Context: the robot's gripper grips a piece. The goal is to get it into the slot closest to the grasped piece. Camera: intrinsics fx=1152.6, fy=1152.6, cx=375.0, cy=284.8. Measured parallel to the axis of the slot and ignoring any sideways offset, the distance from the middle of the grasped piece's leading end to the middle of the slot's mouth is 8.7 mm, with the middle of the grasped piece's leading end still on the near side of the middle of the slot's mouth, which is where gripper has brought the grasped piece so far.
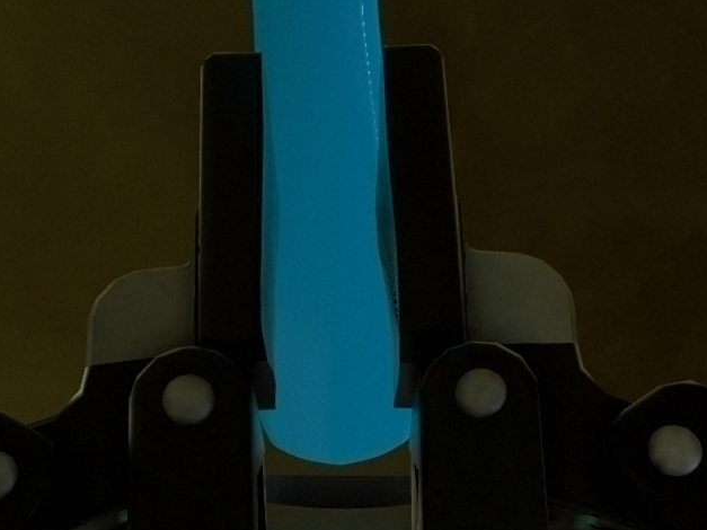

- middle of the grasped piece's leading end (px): (341, 454)
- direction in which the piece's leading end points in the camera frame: [0.02, 0.74, 0.68]
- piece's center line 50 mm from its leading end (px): (327, 223)
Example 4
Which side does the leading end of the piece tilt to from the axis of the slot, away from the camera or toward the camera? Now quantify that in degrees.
away, 9.9°
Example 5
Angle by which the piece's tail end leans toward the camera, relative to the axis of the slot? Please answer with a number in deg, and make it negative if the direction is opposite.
9.9
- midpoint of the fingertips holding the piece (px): (327, 90)
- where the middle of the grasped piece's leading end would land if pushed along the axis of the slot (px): (340, 493)
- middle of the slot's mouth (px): (341, 491)
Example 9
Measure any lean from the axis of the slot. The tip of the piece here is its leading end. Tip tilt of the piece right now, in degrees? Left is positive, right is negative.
-3.2°
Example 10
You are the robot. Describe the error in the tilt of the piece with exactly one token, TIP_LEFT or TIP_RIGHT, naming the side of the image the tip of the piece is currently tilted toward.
TIP_RIGHT
